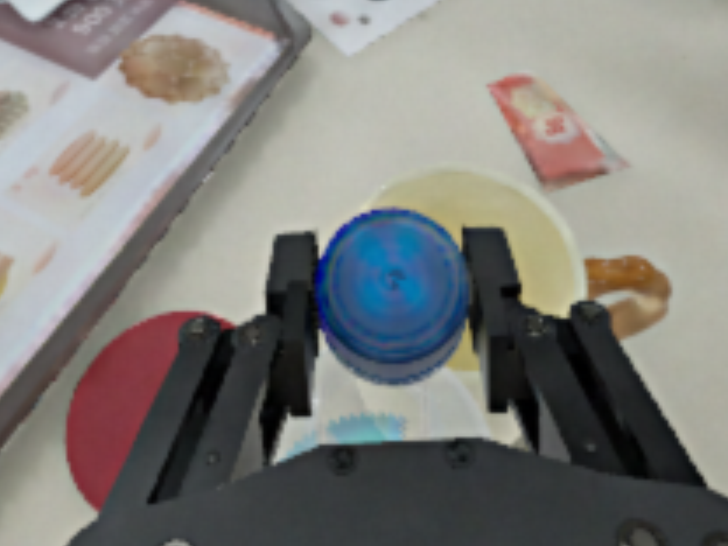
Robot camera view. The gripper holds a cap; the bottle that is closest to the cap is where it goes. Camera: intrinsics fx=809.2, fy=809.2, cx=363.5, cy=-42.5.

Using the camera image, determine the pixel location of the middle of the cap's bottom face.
(392, 307)
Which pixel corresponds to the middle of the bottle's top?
(374, 402)
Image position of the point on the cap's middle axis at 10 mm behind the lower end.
(392, 290)
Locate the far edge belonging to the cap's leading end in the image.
(395, 235)
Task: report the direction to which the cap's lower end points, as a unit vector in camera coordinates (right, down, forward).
[0.02, 0.67, 0.75]
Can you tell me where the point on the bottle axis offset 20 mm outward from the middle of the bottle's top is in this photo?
(375, 361)
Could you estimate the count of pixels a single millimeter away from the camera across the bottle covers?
4.9
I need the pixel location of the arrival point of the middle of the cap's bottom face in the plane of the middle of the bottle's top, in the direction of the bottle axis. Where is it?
(389, 346)
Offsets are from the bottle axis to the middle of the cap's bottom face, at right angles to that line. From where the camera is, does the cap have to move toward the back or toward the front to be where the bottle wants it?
front
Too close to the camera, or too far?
Too far.
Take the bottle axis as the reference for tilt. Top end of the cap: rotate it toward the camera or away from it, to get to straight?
Away
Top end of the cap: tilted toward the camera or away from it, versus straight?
Toward
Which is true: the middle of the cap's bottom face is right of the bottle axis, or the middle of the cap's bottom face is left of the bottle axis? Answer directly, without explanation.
right
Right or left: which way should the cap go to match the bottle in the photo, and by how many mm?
Left, 2.8 mm
